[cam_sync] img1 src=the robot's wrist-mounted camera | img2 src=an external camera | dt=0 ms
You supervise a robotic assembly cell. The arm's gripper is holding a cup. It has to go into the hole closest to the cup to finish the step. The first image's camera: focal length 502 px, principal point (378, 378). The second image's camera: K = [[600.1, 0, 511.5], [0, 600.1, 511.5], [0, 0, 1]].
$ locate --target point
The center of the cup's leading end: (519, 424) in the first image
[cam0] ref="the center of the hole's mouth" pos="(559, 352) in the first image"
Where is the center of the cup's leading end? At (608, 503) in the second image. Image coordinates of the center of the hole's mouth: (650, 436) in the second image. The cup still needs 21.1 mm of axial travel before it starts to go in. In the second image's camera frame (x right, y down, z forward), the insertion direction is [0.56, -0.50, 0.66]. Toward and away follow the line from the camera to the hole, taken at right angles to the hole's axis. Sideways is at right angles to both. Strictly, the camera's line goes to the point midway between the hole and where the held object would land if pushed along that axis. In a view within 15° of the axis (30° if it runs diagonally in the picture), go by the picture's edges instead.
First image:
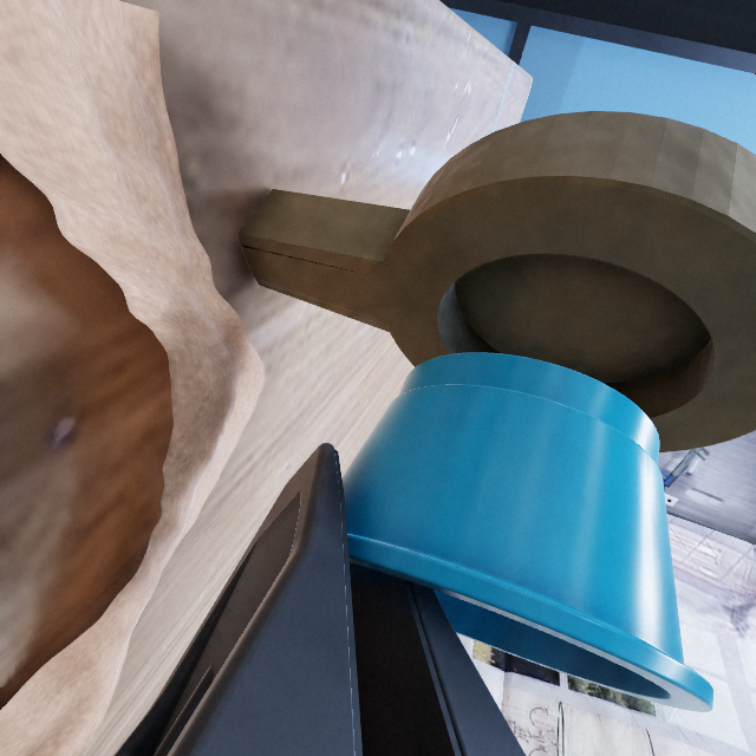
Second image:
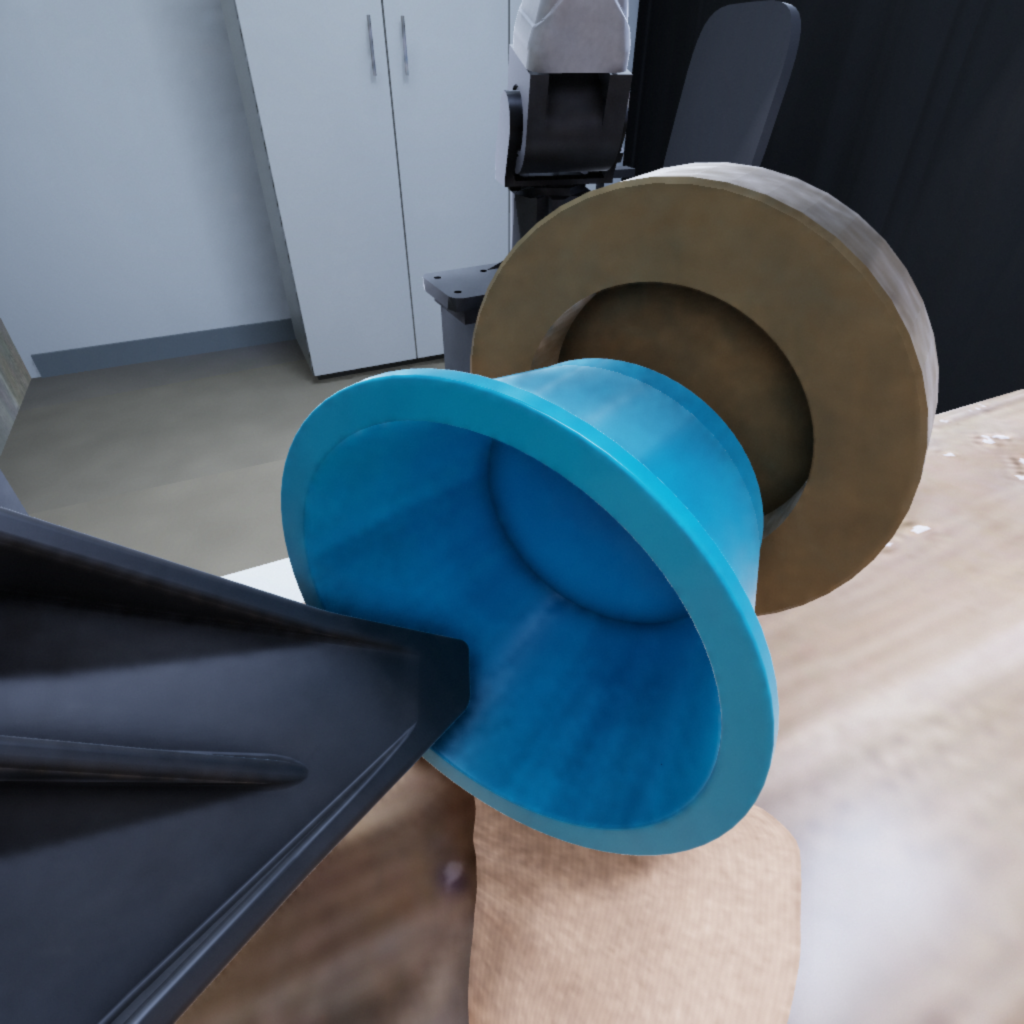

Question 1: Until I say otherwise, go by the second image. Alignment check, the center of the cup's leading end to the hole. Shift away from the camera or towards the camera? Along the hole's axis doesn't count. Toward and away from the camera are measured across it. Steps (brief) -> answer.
The second image: leading end at (608, 503), hole at (650, 436)
The first image: leading end at (519, 424), hole at (559, 352)
Let g be the gap along the axis, d the offset away from the second image's camera, and s the offset to the right in the second image
s ≈ 2.9 mm
In the second image it looks 14.0 mm out along the axis: 0.57 g + 0.82 d - 0.02 s = 14.0
In the first image it looks 17.4 mm out along the axis: 0.81 g - 0.36 d + 0.47 s = 17.4
Solving: g = 20.9 mm, d = 2.6 mm
Answer: towards

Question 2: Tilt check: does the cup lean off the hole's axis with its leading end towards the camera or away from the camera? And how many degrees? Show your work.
If it were straight, the cup would be seen about 42° from end-on
It's seen about 38° from end-on
Its back end leans 42 - 38 = 4° towards the camera, so its leading end points away from the camera
Answer: 4° away

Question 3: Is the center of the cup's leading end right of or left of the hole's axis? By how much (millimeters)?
2.9 mm right

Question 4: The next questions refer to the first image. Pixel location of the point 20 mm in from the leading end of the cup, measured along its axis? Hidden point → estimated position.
(497, 509)

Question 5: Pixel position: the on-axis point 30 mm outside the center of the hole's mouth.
(526, 463)

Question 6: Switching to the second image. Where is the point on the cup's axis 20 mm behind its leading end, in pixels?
(556, 560)

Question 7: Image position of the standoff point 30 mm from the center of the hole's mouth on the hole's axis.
(580, 509)

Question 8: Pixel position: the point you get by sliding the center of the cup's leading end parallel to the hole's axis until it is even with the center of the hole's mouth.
(654, 453)

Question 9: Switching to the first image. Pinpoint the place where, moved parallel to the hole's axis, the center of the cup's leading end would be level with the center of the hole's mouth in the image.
(543, 350)
